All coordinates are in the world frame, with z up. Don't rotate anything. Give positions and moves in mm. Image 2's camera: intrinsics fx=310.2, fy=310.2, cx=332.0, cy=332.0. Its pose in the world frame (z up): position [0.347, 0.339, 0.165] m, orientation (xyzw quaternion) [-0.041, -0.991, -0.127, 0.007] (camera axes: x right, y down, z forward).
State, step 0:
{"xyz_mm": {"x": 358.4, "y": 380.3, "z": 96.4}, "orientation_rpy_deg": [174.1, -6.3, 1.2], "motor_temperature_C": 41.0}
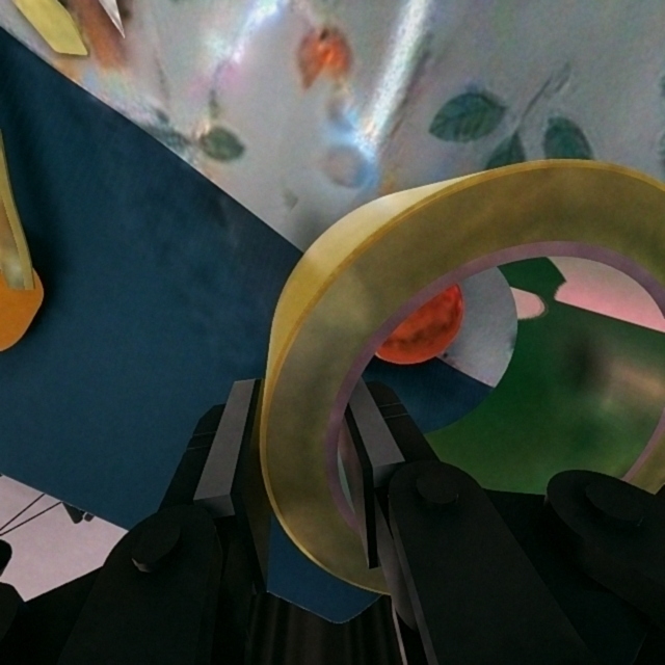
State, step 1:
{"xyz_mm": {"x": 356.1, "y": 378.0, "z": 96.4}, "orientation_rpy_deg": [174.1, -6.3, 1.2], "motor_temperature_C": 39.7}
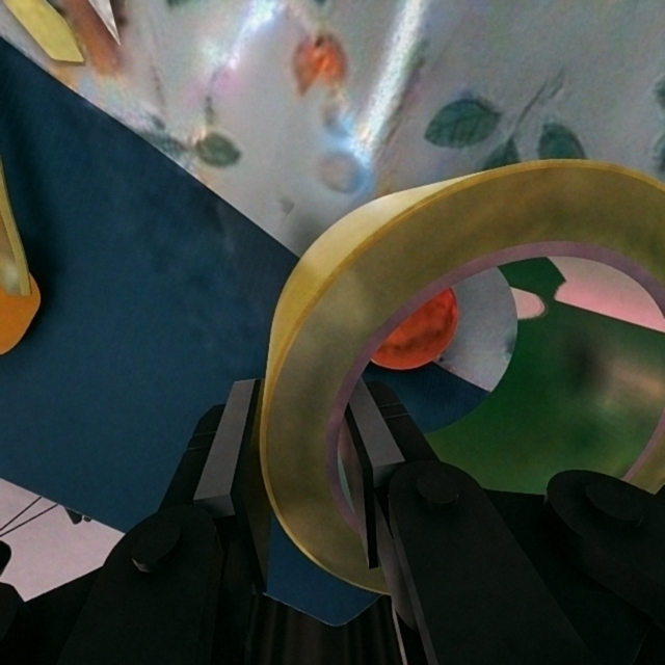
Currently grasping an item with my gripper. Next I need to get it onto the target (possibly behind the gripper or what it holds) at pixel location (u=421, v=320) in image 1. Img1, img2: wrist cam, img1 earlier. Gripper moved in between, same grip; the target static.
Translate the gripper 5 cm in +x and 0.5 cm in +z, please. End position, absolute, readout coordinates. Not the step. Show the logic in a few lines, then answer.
Now at {"x": 356.1, "y": 378.0, "z": 96.4}
Move by {"x": 50.0, "y": 0.0, "z": 5.0}
x: 356.1 + 50.0 = 406.1
y: 378.0 + 0.0 = 378.0
z: 96.4 + 5.0 = 101.4
Answer: {"x": 406.1, "y": 378.0, "z": 101.4}
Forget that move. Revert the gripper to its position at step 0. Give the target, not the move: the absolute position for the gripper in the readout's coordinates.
{"x": 358.4, "y": 380.3, "z": 96.4}
